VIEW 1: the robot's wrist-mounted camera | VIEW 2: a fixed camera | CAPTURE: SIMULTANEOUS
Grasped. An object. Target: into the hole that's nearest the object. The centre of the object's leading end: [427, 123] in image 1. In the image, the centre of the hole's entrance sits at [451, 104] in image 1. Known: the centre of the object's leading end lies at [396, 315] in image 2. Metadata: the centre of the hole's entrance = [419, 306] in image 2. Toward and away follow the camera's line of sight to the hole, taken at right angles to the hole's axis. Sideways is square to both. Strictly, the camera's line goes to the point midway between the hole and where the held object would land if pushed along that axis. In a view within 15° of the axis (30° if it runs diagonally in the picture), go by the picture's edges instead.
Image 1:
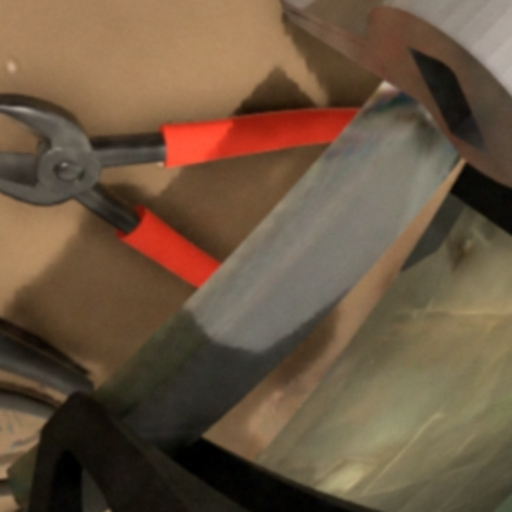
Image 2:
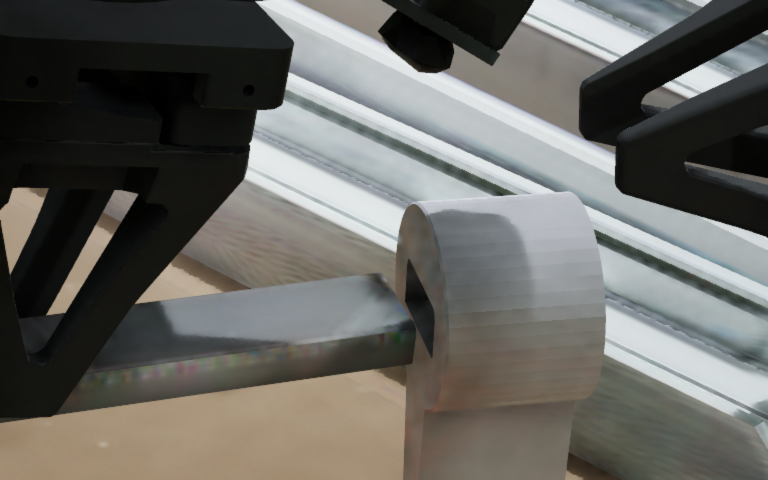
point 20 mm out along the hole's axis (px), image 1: [377, 175]
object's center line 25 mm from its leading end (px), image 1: [343, 223]
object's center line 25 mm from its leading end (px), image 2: [297, 329]
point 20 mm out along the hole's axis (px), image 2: [336, 313]
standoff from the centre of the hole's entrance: 5.7 mm
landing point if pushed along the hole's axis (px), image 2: [420, 314]
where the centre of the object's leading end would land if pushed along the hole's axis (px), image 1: [447, 103]
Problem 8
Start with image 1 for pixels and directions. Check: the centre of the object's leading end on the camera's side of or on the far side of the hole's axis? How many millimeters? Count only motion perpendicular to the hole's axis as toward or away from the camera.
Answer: 1.6 mm to the far side
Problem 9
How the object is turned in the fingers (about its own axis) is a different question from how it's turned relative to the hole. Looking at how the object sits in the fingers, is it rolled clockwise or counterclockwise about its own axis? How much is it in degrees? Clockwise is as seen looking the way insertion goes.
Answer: 9 degrees clockwise
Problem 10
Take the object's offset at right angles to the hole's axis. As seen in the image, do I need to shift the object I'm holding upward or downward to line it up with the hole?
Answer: downward
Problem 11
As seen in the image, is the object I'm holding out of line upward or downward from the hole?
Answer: upward
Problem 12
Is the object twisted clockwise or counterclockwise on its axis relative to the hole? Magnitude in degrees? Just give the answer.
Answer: 6 degrees clockwise
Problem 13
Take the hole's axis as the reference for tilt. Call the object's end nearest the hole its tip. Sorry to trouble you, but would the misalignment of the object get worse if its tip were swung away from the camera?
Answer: No
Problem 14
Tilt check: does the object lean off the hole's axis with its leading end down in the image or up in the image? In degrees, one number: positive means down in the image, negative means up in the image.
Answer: -8
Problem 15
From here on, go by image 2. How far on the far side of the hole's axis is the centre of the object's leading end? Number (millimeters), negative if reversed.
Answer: +0.2
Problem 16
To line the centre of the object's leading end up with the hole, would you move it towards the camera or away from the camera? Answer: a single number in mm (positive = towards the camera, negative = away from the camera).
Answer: +0.2
